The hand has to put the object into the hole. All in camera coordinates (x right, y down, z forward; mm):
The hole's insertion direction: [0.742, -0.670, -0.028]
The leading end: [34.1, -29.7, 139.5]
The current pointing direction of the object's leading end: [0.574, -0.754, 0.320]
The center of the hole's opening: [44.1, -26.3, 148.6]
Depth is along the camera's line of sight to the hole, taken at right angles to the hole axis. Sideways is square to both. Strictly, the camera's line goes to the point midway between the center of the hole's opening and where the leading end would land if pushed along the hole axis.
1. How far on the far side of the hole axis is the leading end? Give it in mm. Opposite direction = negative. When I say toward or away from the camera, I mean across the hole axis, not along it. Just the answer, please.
-10

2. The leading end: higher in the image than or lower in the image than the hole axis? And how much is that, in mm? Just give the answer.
9 mm higher

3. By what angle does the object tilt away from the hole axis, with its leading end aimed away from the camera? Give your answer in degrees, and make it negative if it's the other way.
20.2

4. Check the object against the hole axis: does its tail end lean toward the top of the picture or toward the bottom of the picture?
Down
